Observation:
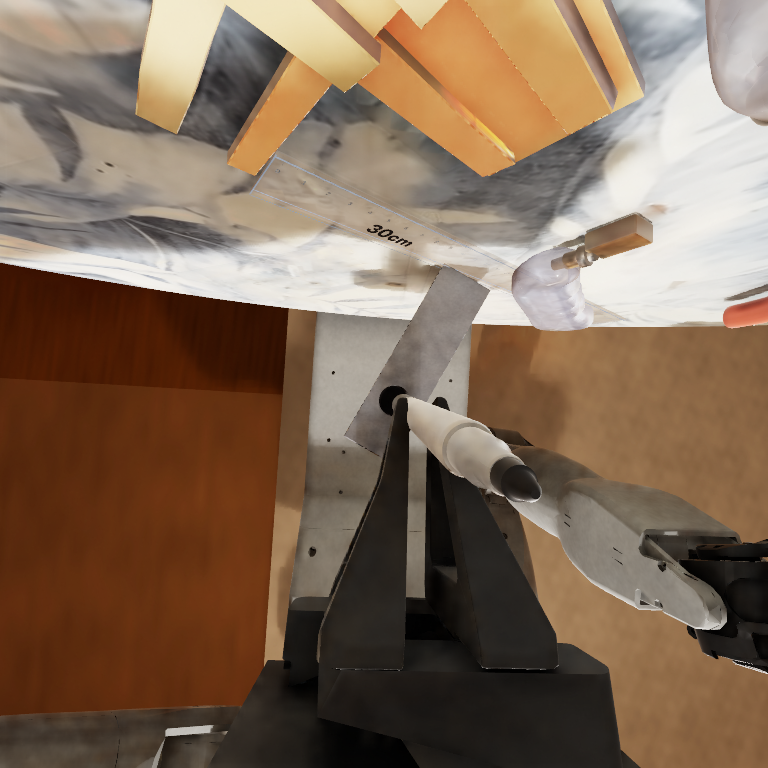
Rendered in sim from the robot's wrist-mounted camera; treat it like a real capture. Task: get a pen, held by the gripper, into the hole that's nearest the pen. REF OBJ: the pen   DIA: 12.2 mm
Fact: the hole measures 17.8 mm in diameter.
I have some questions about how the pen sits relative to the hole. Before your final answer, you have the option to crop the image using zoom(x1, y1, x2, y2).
zoom(340, 370, 440, 470)
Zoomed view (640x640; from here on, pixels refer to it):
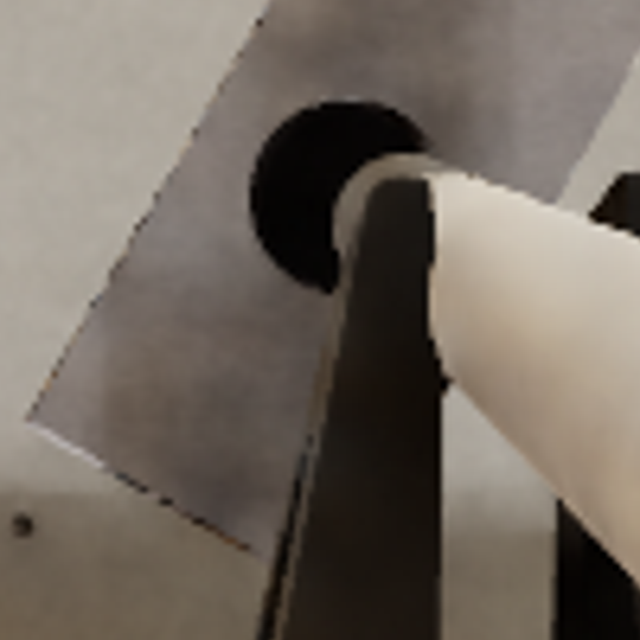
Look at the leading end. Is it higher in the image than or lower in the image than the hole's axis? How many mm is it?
lower, 2.1 mm
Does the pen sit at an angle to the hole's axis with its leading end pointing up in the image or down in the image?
up
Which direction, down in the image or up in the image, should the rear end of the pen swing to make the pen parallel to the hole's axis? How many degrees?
up, 2°
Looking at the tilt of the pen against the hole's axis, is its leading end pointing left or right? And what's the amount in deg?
left, 1°
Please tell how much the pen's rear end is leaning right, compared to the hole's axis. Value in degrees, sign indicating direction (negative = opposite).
1
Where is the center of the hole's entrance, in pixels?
(348, 196)
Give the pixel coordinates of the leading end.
(401, 224)
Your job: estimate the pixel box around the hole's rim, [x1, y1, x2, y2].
[250, 98, 446, 295]
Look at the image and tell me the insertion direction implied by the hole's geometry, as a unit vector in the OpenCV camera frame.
[-0.04, 0.03, 1.00]
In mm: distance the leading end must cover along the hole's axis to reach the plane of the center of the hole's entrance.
Unclear from nearly end-on: about 0 to 16 mm. A side view would settle it.
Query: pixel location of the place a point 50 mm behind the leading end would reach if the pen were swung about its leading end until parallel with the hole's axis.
(476, 251)
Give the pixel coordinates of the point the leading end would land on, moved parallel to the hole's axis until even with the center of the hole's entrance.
(391, 220)
